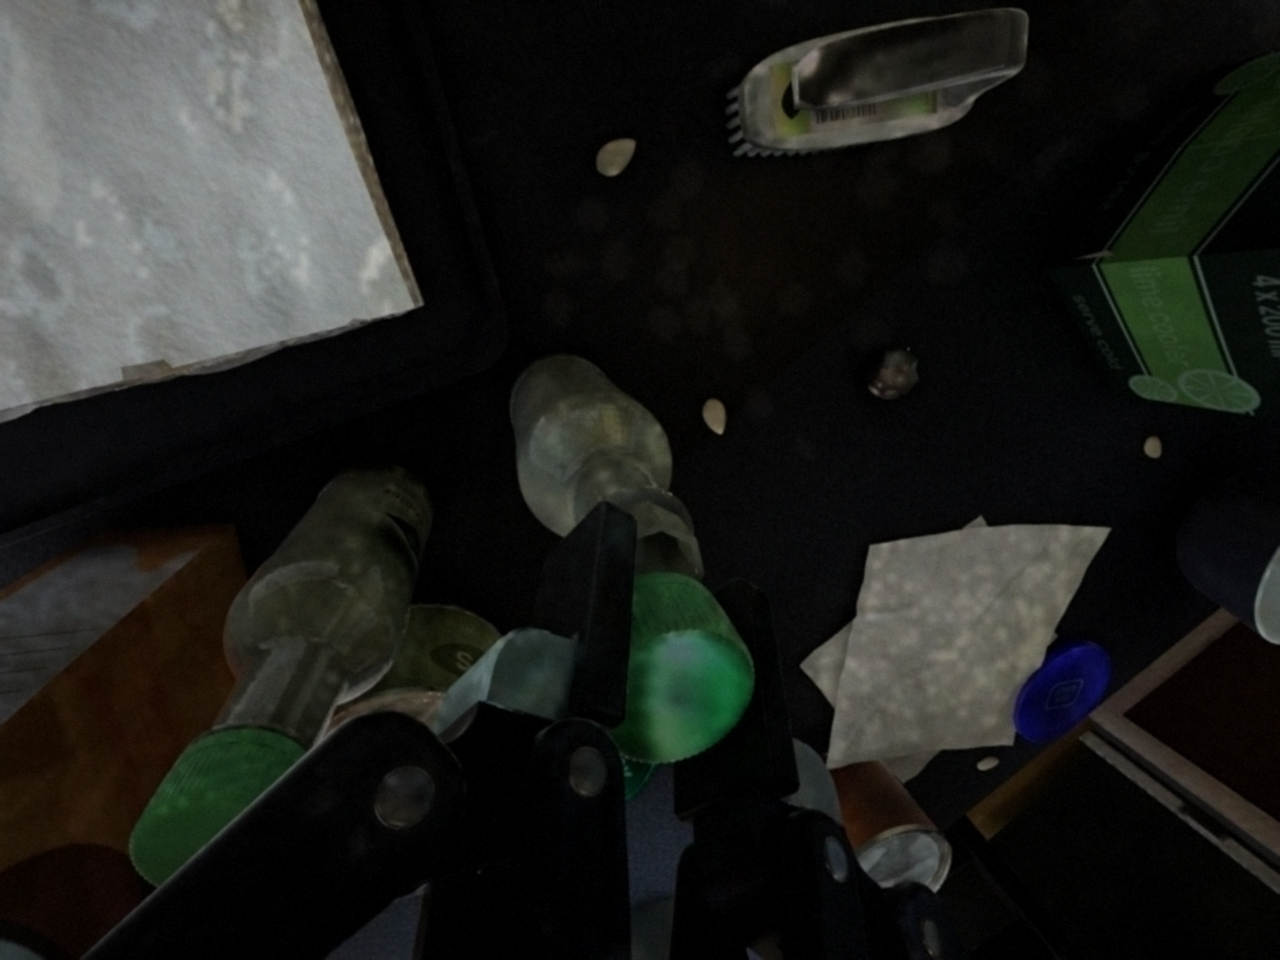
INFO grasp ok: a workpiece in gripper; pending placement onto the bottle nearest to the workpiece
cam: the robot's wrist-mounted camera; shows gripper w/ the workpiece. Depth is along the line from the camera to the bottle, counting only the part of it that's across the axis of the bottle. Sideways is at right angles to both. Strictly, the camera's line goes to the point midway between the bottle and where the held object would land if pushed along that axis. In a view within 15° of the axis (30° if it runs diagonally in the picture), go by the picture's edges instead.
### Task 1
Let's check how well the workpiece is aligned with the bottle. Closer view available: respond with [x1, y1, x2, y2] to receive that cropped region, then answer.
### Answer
[460, 500, 760, 800]
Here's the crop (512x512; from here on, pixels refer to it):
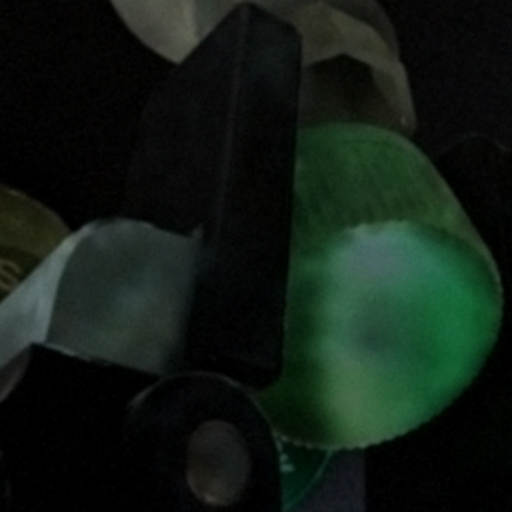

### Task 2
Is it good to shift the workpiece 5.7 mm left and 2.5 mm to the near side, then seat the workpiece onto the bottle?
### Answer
Not yet. That move goes the wrong way. Move the workpiece 5.7 mm right and 2.5 mm to the near side. Then push it straight on.
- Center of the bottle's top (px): [331, 125]
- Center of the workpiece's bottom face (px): [325, 234]
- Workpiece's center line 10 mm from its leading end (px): [353, 299]
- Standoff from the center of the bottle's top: 13.6 mm
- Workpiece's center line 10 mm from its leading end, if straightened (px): [353, 297]
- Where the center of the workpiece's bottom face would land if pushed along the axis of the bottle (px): [295, 164]
